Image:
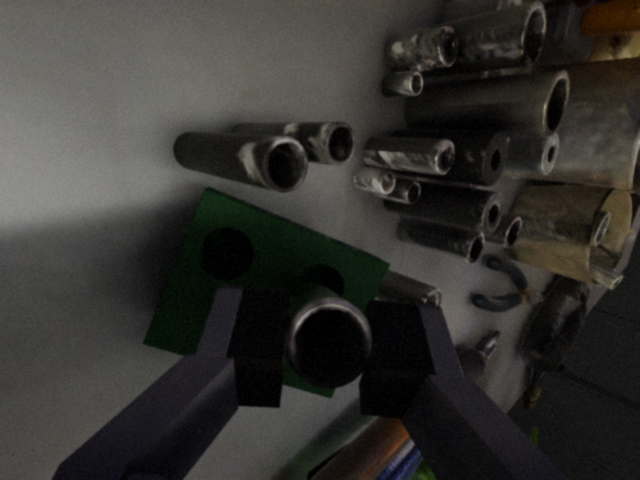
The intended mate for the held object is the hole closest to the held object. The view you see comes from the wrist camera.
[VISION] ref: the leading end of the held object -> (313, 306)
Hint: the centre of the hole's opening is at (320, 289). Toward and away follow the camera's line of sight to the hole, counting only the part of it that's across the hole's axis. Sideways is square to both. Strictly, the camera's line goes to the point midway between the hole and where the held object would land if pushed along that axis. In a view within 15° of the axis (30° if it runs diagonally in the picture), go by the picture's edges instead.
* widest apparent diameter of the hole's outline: 51 px
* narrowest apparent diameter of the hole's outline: 48 px
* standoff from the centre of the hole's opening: 2.6 mm
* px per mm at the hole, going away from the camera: 2.5
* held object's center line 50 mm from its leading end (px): (324, 331)
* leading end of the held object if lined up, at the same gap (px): (321, 291)
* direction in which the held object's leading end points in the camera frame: [-0.07, 0.08, 0.99]
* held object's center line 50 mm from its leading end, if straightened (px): (352, 379)
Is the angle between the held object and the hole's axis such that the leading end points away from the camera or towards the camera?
away
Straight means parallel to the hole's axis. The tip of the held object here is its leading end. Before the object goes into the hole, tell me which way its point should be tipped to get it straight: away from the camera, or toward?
Toward
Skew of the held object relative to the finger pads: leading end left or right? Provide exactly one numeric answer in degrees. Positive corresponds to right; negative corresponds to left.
-1
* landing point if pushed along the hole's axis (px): (311, 303)
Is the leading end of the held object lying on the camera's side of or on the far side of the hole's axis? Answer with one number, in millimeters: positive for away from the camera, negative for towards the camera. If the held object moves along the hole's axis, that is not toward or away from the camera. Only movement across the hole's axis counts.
+3.2
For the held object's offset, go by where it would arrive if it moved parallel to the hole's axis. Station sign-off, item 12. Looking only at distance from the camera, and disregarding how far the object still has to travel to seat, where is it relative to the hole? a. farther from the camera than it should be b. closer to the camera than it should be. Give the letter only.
a
